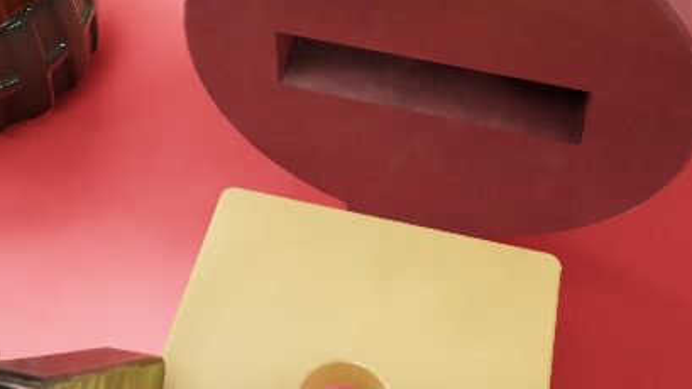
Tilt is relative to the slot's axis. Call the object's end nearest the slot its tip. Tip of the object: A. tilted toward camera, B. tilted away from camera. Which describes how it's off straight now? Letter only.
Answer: B

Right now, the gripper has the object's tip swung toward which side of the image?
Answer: Left

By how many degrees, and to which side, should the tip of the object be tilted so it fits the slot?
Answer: 2° to the right
